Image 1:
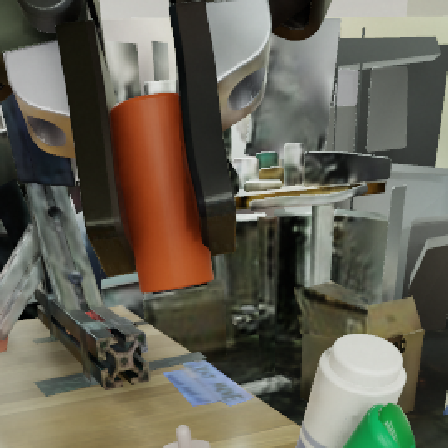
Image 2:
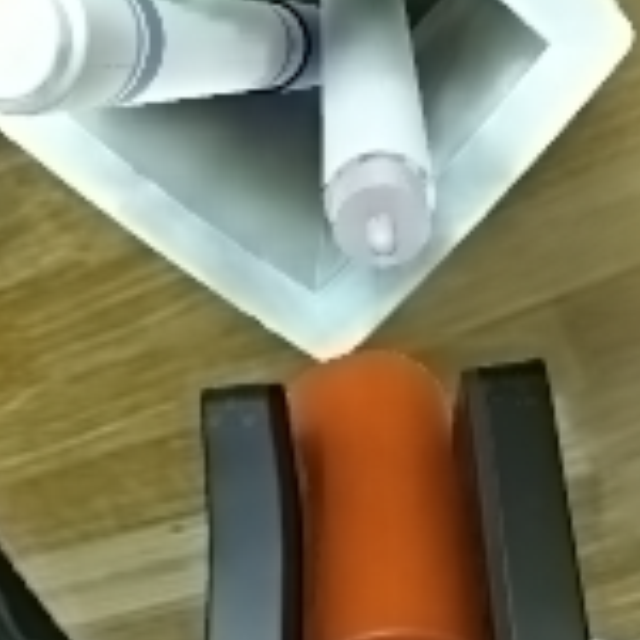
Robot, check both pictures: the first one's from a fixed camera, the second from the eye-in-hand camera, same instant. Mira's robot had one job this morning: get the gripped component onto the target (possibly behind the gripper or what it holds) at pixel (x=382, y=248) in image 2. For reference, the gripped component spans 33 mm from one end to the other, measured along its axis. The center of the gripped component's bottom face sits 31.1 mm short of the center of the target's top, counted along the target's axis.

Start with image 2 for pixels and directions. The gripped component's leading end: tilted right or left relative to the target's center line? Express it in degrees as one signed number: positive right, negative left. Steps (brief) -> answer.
Leading end at [365, 413]
20 mm back along its center line: [381, 568]
If it were straight, that would be at [356, 549]
The difference has a component of 26.3 px right
At about 12.21 px/mm, that's 26.3 / 12.21 = 2.2 mm
Its tail end leans asin(2.2 / 20) = 6° that way, so its leading end points left
Answer: -6

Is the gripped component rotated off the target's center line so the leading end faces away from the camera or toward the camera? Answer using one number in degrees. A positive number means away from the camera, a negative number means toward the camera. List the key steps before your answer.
If it were straight, the gripped component would be seen about 35° from end-on
It's seen about 42° from end-on
Its tail end leans 42 - 35 = 7° away from the camera, so its leading end points toward the camera
Answer: -7

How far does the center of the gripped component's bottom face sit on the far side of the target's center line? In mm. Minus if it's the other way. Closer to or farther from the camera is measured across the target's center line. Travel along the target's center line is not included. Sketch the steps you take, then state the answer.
Image 2: leading end at [365, 413], target at [382, 248]
Image 1: leading end at [177, 286], target at [182, 426]
Let g be the gap along the axis, d the offset away from image 2's camera, and s the offset to the right in image 2
s ≈ -0.9 mm
In image 2 it looks 16.0 mm out along the axis: 0.45 g + 0.89 d + 0.01 s = 16.0
In image 1 it looks 29.5 mm out along the axis: 0.92 g + 0.38 d + 0.05 s = 29.5
Solving: g = 31.2 mm, d = 2.2 mm
Answer: 2.2

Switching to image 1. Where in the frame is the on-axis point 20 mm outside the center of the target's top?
[176, 341]

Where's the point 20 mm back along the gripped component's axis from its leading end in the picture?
[160, 179]

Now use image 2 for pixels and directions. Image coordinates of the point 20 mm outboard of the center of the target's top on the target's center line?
[378, 335]

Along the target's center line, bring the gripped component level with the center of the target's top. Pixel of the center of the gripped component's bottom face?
[374, 264]

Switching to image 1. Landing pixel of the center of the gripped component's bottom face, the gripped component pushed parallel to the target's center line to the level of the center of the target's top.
[187, 422]
